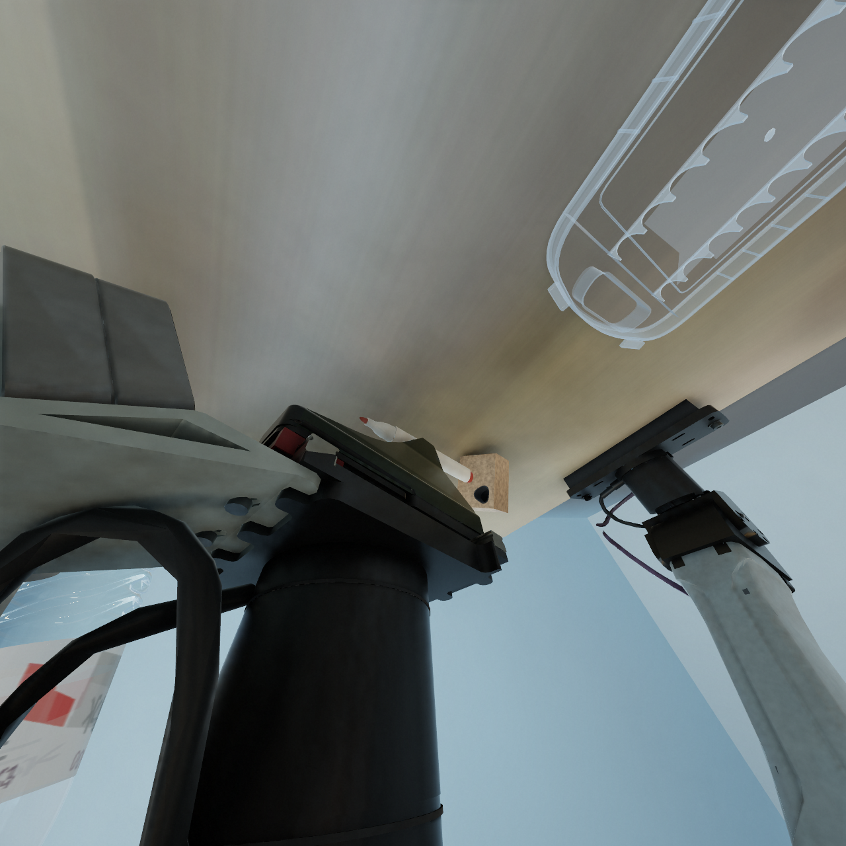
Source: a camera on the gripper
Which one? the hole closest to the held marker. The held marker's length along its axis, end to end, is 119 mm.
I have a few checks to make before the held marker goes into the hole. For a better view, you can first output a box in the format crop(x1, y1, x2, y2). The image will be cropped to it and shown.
crop(410, 440, 510, 540)
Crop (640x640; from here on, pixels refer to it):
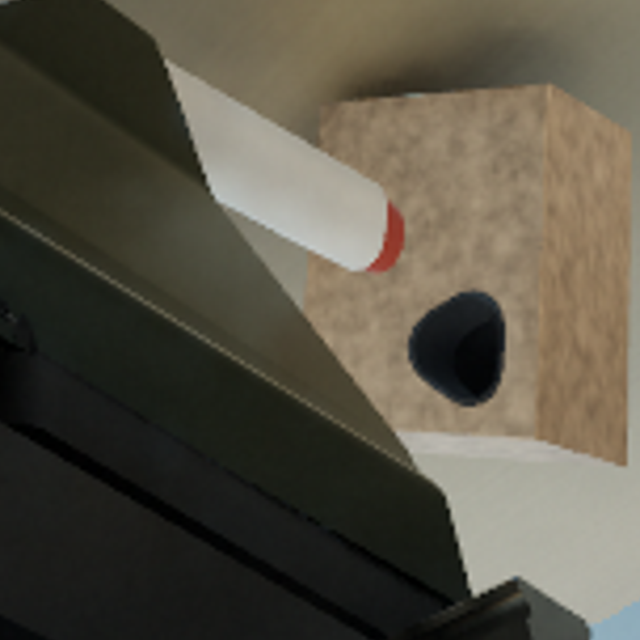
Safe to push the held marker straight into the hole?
No. Swing the held marker's rear end 4° down in the image and 4° toward the camera, pivoting on its leading end. Move the held marker 10.1 mm down in the image. Then guide it straight in.
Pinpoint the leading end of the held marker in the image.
(378, 239)
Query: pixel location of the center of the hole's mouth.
(460, 347)
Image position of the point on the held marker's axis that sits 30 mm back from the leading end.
(246, 167)
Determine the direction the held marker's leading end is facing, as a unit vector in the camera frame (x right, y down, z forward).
[0.67, 0.44, 0.59]
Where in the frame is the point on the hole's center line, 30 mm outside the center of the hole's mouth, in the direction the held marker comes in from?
(350, 307)
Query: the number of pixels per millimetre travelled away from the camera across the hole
5.9
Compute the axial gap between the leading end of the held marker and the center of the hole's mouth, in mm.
30.3 mm
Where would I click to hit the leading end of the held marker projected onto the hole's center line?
(349, 307)
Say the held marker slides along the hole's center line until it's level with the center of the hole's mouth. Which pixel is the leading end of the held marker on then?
(486, 285)
